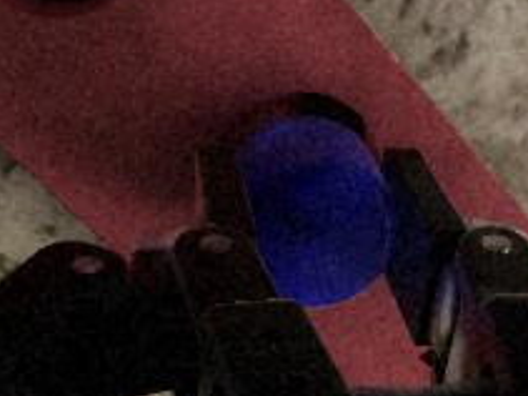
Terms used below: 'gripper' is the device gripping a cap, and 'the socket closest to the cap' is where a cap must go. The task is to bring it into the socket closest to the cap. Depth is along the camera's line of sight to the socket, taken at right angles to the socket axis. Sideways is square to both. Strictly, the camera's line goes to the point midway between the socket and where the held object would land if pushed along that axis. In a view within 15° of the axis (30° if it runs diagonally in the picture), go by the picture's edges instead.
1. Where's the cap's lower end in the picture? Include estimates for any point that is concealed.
(300,187)
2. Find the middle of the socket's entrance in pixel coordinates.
(296,173)
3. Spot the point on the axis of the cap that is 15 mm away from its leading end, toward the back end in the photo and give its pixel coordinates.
(313,222)
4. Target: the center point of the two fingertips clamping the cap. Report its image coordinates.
(303,194)
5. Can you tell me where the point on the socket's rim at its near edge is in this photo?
(270,96)
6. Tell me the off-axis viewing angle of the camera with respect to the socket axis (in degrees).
25
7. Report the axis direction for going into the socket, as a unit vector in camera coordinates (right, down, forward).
[0.01, -0.32, 0.95]
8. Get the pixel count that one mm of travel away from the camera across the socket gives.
4.5
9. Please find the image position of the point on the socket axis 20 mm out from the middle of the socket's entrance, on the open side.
(311,218)
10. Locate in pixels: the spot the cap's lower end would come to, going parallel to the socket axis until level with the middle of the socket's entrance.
(298,181)
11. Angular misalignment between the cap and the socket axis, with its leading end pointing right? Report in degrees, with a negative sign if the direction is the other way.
0
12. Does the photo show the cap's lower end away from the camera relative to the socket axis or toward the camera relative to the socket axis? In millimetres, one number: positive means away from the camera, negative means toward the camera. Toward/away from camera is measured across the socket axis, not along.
2
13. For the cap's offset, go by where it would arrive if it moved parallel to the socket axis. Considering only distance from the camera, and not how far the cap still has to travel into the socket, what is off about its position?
It is too far from the camera
